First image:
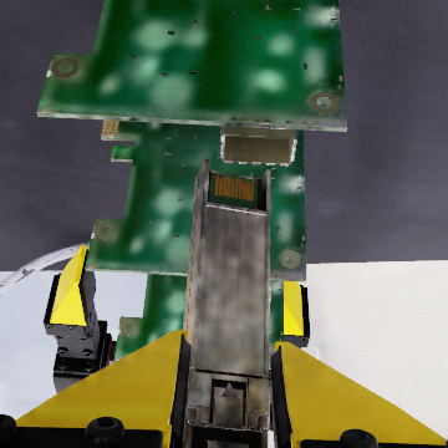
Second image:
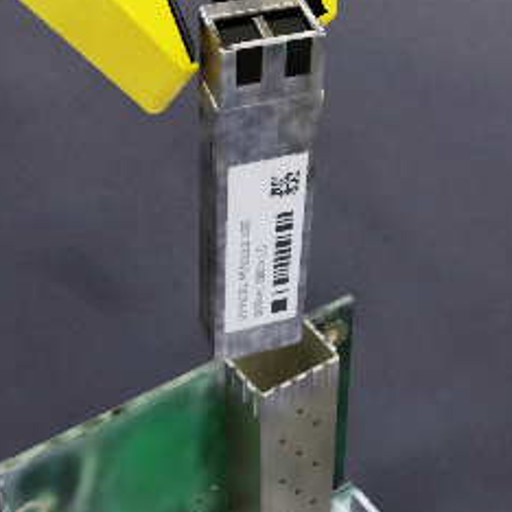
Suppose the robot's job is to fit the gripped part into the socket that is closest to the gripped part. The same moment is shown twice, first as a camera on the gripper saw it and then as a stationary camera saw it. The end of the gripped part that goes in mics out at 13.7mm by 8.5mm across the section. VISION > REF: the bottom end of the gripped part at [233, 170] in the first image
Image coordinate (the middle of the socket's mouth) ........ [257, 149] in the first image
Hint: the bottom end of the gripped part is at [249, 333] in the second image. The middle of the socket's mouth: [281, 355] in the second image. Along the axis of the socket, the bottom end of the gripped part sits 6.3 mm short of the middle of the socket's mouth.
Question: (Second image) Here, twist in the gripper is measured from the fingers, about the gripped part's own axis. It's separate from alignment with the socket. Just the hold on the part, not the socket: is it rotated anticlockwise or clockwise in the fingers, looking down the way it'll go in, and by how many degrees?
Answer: Clockwise, 13.8°
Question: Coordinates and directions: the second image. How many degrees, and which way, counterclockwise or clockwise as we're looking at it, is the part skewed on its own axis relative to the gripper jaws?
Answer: 13.8 degrees clockwise
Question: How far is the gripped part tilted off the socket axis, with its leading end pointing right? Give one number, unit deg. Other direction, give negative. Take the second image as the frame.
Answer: -2.1
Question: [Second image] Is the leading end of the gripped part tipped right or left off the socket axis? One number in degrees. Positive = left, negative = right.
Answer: 2.1
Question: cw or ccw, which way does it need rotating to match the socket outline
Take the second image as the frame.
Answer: ccw
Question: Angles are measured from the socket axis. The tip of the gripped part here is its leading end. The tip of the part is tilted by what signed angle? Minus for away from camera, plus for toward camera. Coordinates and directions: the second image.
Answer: -2.6°
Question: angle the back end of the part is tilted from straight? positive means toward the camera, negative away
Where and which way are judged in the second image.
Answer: +2.6°
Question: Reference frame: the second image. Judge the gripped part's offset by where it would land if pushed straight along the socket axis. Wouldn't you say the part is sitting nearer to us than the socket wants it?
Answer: Yes
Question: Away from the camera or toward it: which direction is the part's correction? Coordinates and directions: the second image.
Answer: Away from the camera.
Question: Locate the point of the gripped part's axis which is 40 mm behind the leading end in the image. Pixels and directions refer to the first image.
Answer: [223, 381]
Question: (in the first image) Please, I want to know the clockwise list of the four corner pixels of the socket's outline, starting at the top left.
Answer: [224, 134], [293, 138], [289, 164], [223, 160]
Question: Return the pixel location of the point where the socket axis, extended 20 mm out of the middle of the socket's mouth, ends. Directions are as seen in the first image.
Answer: [255, 237]
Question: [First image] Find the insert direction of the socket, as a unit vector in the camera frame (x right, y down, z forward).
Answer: [0.04, -0.78, 0.63]
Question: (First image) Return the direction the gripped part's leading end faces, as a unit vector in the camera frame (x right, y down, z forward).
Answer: [0.04, -0.81, 0.58]
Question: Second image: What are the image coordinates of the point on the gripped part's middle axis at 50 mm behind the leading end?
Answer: [261, 66]
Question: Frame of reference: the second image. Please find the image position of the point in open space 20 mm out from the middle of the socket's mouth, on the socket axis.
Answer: [283, 259]
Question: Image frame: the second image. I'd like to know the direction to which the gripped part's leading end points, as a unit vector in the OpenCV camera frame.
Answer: [-0.07, 0.72, 0.69]
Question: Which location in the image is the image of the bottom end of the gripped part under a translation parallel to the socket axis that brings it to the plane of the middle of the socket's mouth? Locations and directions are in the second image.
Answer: [249, 362]
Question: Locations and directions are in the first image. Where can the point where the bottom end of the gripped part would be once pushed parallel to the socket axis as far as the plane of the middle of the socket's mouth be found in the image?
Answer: [234, 144]
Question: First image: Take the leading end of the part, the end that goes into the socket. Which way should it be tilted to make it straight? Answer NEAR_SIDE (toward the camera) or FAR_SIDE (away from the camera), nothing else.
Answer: FAR_SIDE
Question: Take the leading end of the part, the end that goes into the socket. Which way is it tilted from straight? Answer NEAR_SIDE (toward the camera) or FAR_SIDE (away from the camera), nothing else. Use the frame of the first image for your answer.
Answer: NEAR_SIDE
